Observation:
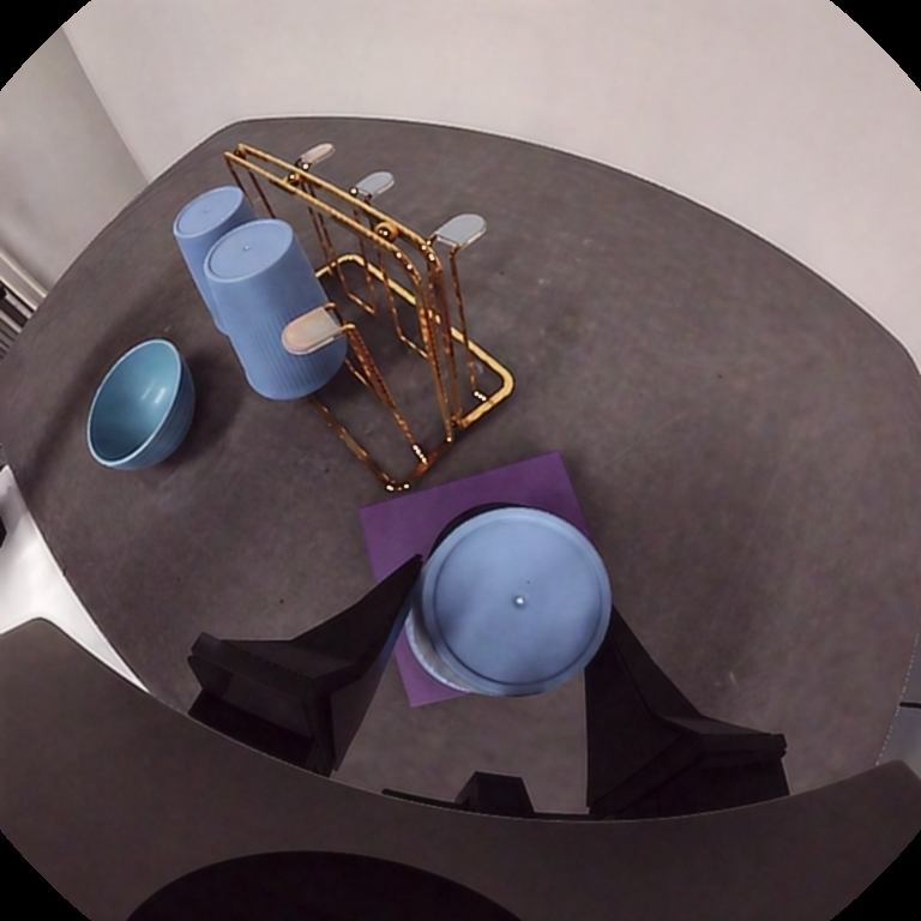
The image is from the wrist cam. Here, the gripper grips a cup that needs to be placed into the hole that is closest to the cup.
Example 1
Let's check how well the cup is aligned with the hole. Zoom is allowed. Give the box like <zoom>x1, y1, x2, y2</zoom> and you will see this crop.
<zoom>250, 470, 680, 900</zoom>
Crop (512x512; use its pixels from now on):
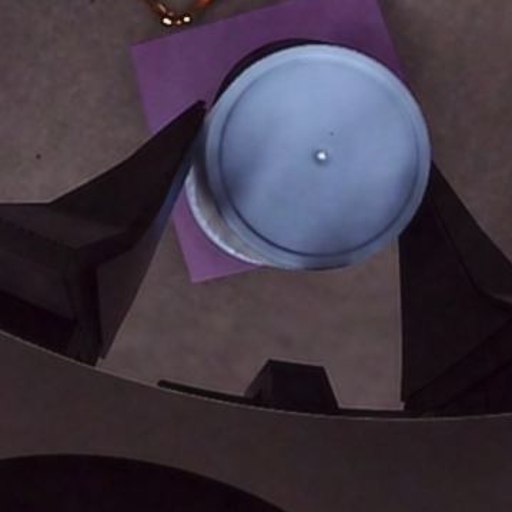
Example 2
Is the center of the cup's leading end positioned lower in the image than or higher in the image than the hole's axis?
lower
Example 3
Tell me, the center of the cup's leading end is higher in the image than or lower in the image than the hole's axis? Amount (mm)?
24 mm lower
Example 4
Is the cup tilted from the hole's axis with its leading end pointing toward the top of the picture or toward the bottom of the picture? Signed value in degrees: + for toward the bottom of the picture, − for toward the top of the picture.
4.5
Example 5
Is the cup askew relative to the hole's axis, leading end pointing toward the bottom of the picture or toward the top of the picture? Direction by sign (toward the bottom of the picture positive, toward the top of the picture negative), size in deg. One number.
4.5
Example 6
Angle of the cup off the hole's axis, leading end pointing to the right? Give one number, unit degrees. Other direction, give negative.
-4.6
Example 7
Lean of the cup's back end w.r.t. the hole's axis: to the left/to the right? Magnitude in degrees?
4.6° right
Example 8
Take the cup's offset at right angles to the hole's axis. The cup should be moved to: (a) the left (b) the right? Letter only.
b
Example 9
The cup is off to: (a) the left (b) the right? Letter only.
a
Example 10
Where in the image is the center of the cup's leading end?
(278,175)
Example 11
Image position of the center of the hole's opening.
(299,124)
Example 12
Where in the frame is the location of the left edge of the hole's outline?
(210,125)
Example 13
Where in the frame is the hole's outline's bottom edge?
(300,213)
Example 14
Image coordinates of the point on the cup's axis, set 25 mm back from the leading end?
(284,172)
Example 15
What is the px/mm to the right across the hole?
2.1
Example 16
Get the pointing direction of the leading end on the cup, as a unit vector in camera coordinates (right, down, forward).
[-0.04, 0.41, 0.91]
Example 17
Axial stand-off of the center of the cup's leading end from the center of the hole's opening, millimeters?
Can't tell exactly when looking along the axis: roughly 5 to 29 mm. A look from the side would help.
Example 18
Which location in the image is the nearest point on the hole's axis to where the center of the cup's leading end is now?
(300,123)
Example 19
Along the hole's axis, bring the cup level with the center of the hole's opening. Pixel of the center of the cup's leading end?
(277,174)
